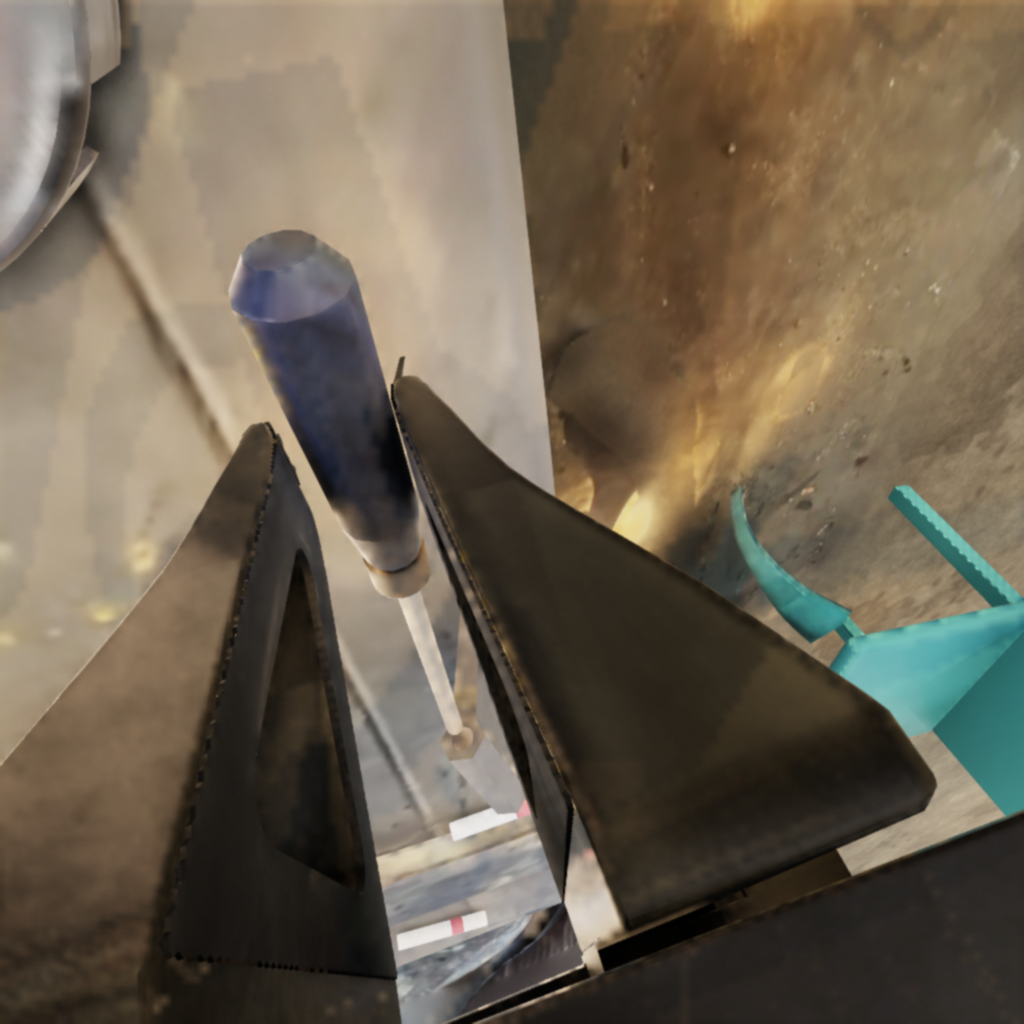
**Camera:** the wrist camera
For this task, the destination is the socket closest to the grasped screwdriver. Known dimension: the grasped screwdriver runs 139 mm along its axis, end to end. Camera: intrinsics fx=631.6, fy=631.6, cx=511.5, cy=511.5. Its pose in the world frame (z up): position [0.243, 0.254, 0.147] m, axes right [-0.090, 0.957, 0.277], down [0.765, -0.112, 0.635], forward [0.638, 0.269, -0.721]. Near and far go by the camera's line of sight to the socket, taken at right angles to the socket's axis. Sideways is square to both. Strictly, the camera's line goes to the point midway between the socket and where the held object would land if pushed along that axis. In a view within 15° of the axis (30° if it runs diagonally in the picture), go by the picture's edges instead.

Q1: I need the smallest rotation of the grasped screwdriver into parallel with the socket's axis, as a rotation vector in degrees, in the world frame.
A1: [3, -8, 11]
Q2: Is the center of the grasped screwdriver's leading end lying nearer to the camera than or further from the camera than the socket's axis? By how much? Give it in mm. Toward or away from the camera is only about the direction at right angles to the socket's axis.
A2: further, 2.5 mm
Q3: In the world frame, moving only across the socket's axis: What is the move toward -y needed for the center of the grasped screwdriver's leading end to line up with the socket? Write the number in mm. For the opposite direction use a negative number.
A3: -0.6
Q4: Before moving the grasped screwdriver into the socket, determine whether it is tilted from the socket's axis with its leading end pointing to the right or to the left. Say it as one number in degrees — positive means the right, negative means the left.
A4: -6.9
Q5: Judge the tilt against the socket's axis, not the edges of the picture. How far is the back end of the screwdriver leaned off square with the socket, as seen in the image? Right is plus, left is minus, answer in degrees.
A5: 6.9°
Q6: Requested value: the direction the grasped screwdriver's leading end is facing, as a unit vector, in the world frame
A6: [0.97, 0.20, -0.15]
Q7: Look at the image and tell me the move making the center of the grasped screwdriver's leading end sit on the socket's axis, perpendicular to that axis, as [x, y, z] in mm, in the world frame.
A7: [-0.2, 0.6, 2.4]
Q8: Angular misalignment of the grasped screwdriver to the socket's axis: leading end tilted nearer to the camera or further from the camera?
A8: further
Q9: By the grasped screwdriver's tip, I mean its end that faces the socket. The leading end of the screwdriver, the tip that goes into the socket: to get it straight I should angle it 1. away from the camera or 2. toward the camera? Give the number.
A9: 2
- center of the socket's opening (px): (462, 738)
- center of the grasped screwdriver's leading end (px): (454, 727)
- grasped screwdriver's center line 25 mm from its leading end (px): (441, 690)
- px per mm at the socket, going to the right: 3.8
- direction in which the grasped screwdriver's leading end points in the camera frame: [0.06, 0.62, 0.78]
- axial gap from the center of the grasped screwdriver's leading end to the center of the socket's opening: 2.8 mm
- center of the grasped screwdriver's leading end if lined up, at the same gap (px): (459, 734)
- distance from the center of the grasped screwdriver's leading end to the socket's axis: 2.5 mm
